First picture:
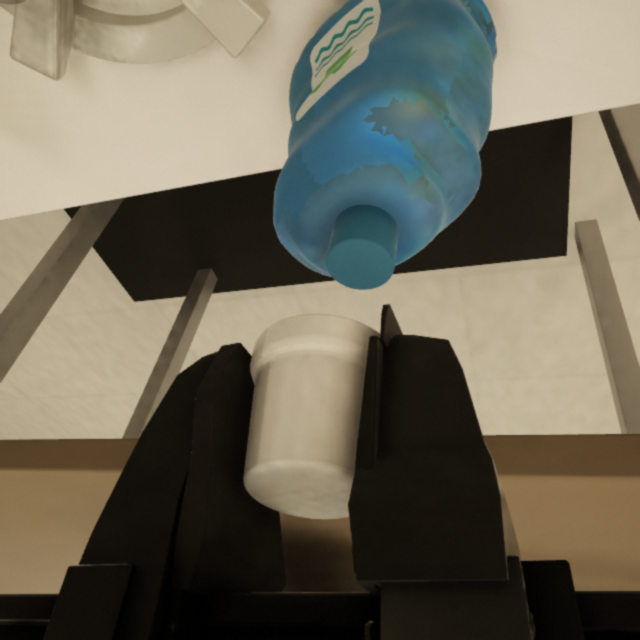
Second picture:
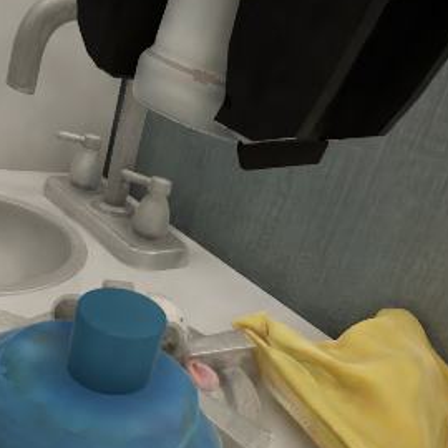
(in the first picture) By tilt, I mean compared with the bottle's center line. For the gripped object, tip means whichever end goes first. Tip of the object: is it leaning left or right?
Left.

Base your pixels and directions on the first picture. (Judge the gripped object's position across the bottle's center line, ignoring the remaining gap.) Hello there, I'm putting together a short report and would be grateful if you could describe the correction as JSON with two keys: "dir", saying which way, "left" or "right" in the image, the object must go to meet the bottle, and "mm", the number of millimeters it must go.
{"dir": "right", "mm": 3}

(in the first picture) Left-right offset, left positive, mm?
3 mm

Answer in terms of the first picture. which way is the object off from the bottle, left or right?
left

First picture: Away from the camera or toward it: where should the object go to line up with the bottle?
Away from it

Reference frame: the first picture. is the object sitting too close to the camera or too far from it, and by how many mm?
too close to the camera, 7 mm
